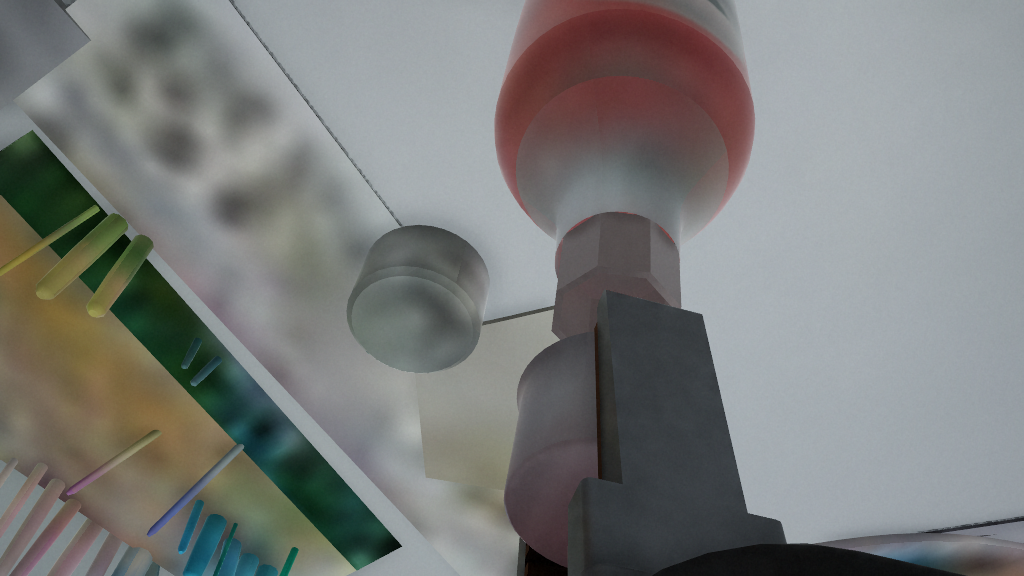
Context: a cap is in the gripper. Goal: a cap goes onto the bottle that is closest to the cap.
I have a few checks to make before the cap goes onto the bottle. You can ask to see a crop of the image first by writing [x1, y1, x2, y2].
[500, 190, 850, 540]
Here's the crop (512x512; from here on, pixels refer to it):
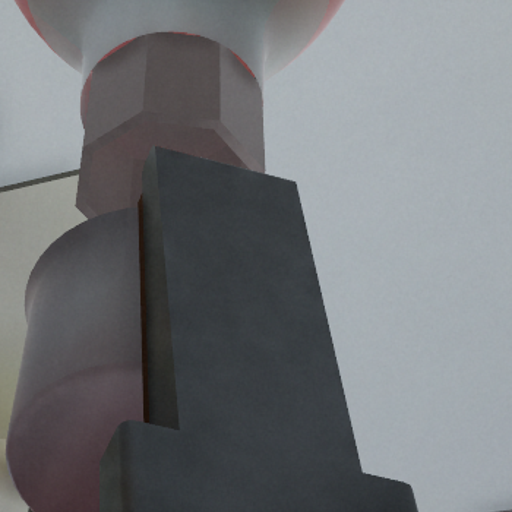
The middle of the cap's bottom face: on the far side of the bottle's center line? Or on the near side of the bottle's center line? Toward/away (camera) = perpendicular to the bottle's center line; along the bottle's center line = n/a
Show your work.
Leading end at [165, 316], bottle at [167, 189]
Gap along the axis ≈ 25.0 mm
Pushed straight on, it lands at [172, 178]
Its miss has a component of 10.8 px to the near side
Scale that way ≈ 6.28 px/mm
Offset = 10.8 / 6.28 = 1.7 mm
Answer: Near side
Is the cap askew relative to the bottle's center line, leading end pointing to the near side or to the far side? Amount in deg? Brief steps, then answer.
Leading end at [165, 316]
10 mm back along its center line: [161, 383]
If it were straight, that would be at [163, 382]
The difference has a component of 0.3 px to the far side
At about 6.71 px/mm, that's 0.3 / 6.71 = 0.0 mm
Its back end leans asin(0.0 / 10) = 0° that way
Answer: 0 deg
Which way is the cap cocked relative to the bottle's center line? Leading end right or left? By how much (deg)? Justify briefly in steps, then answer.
Leading end at [165, 316]
10 mm back along its center line: [161, 383]
If it were straight, that would be at [163, 382]
The difference has a component of 2.0 px left
At about 9.62 px/mm, that's 2.0 / 9.62 = 0.2 mm
Its back end leans asin(0.2 / 10) = 1° that way, so its leading end points right
Answer: Right, 1 deg
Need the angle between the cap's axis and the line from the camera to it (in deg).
44 deg
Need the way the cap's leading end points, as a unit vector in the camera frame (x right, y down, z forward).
[0.14, -0.59, 0.79]
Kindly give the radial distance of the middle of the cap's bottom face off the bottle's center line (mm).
1.8 mm
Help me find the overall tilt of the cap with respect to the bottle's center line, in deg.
1 deg
